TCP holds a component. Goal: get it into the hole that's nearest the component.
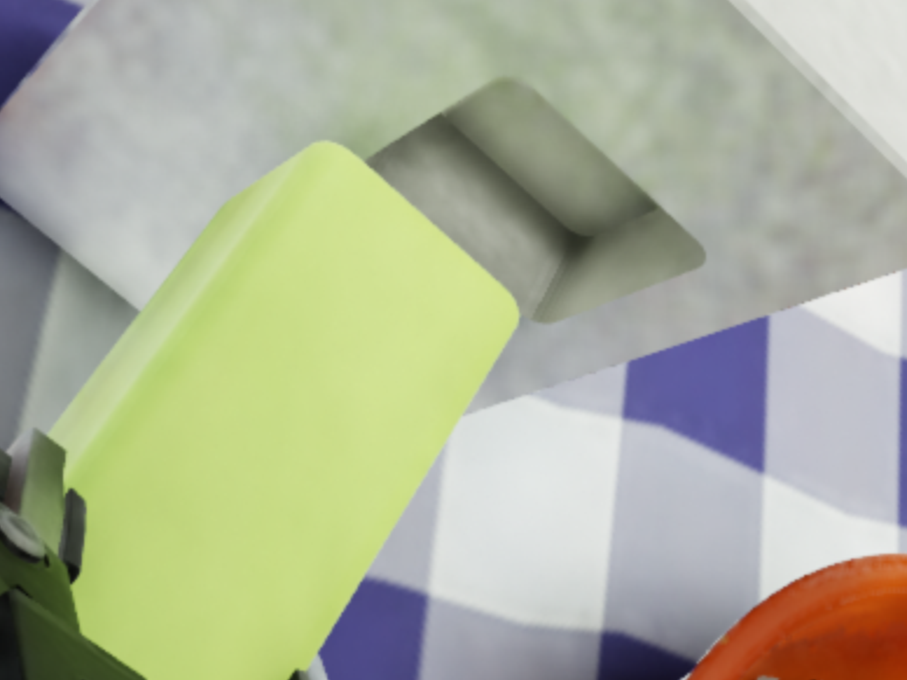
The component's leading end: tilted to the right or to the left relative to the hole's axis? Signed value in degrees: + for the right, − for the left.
3
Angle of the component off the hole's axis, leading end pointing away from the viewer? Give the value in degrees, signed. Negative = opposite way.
-5
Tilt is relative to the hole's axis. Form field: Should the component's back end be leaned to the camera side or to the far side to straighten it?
The back end should be leaned 5° to the camera side.
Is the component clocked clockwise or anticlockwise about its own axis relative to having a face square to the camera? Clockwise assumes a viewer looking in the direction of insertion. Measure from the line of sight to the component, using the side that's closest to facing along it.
Clockwise
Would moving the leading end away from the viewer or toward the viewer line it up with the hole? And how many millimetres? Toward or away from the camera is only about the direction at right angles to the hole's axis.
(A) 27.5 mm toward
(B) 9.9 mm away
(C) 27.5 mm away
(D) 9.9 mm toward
D
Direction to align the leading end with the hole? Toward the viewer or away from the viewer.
Toward
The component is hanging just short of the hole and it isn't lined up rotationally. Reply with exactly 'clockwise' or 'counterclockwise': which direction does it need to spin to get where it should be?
clockwise
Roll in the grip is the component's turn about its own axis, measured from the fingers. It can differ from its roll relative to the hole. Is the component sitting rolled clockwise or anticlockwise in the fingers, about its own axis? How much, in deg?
Anticlockwise, 1 degree
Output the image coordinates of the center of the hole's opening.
(526, 211)
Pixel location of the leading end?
(373, 247)
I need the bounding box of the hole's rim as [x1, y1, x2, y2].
[353, 66, 718, 329]
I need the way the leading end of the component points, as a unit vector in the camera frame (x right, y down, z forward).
[0.52, -0.75, 0.41]
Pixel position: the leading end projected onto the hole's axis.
(496, 266)
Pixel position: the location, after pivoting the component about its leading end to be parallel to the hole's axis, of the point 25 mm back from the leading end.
(281, 399)
